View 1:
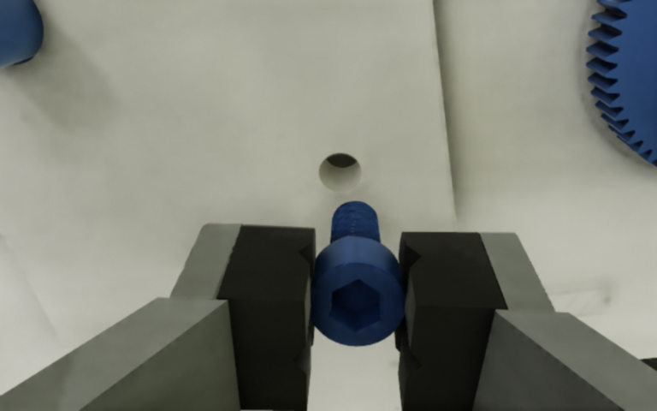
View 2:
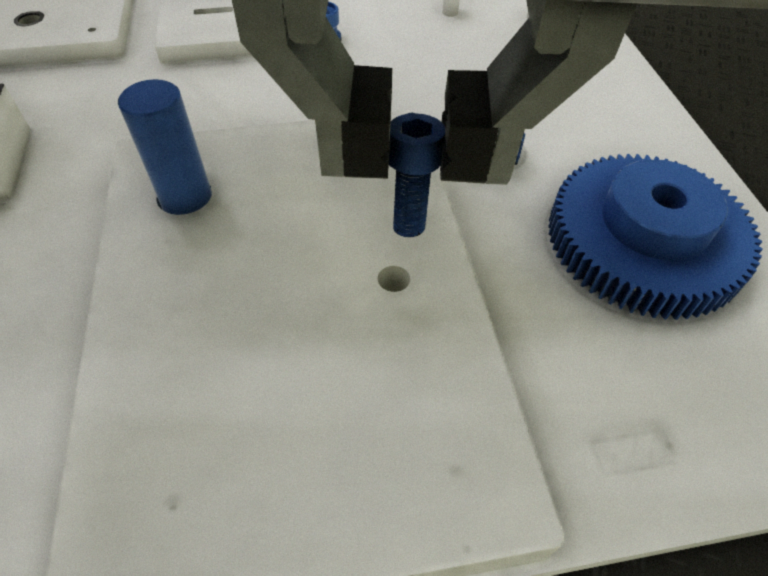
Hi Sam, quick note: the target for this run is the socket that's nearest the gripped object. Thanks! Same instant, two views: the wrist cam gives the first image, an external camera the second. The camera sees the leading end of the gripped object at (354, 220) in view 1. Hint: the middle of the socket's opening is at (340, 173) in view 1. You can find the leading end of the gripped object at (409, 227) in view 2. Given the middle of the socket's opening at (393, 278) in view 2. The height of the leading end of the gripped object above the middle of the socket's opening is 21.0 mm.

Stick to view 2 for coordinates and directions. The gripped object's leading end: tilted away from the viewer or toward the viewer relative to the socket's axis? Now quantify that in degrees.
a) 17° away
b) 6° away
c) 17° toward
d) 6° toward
d

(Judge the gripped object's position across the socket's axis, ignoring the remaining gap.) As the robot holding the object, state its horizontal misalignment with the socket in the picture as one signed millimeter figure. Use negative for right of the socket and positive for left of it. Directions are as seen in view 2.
-3 mm

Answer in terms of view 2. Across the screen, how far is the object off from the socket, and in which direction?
3 mm to the right

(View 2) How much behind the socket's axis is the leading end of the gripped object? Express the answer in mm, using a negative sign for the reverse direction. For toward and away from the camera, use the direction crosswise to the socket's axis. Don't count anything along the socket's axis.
0
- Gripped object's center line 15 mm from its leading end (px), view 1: (355, 259)
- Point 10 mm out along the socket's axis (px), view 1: (338, 194)
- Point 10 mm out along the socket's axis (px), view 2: (394, 255)
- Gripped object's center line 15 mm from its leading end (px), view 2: (412, 177)
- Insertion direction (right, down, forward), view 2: [-0.01, 0.60, 0.80]
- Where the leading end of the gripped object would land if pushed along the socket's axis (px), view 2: (405, 278)
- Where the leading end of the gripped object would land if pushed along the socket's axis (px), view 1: (355, 173)
